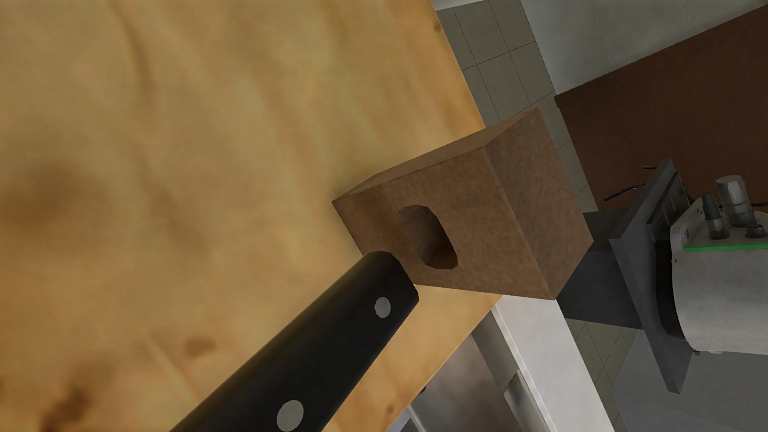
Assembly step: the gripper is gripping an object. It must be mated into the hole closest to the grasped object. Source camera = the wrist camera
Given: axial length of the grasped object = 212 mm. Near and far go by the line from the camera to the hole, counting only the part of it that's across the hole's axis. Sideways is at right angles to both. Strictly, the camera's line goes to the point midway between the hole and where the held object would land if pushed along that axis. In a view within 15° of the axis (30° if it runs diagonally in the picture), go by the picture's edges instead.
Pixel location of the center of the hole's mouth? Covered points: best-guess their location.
(426, 238)
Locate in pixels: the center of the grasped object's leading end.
(390, 278)
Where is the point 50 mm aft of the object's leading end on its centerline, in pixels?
(296, 382)
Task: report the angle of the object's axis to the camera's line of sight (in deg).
53 deg
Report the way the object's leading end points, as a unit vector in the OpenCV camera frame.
[0.55, -0.47, 0.69]
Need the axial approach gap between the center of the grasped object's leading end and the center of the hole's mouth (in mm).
14.3 mm
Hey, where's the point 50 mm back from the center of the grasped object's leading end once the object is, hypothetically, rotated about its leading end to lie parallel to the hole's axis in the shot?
(281, 374)
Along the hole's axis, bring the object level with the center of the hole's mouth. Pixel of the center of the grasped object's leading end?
(413, 257)
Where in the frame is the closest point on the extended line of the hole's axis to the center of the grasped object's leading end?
(401, 260)
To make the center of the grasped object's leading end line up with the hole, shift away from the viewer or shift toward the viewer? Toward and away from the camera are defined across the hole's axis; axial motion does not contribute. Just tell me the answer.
toward
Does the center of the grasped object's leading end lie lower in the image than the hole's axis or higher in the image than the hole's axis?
lower
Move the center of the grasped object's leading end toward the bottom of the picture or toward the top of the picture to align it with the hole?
up
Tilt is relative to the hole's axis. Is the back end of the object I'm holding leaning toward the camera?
Yes.
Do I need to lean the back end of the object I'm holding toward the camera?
No.
